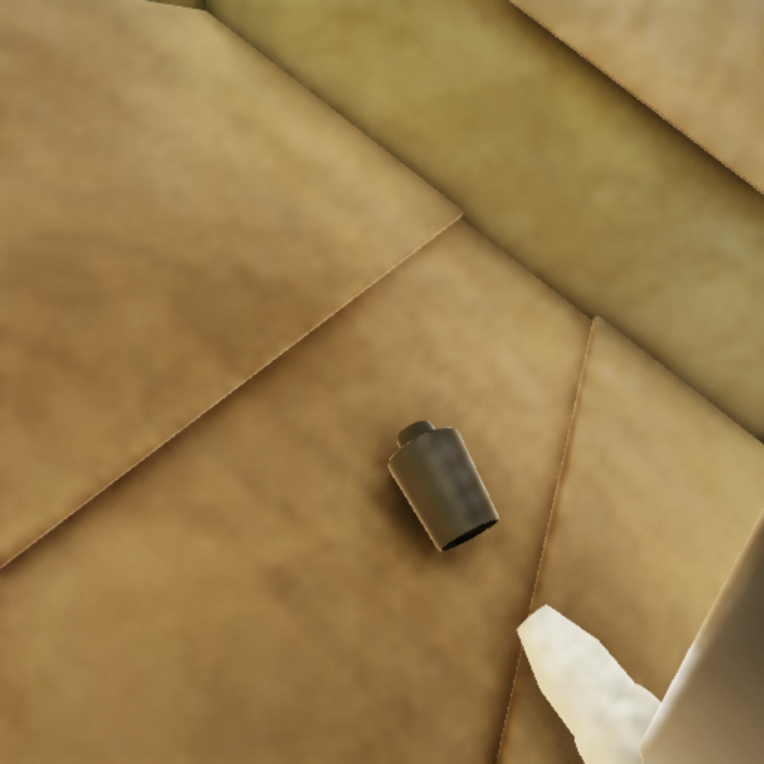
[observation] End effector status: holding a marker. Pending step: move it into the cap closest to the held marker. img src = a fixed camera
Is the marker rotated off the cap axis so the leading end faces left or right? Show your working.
Leading end at (532, 618)
20 mm back along its center line: (611, 718)
If it were straight, that would be at (592, 726)
The difference has a component of 19.8 px right
At about 5.52 px/mm, that's 19.8 / 5.52 = 3.6 mm
Its tail end leans asin(3.6 / 20) = 10° that way, so its leading end points left
=> Left
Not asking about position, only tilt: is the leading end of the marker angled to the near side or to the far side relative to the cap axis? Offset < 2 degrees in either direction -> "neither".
Far side
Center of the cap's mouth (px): (469, 534)
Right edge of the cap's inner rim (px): (498, 518)
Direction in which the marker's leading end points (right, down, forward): [-0.52, -0.60, 0.60]
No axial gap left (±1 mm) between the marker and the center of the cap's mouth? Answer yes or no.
No
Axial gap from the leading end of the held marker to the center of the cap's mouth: 20.0 mm
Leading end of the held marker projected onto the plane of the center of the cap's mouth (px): (481, 526)
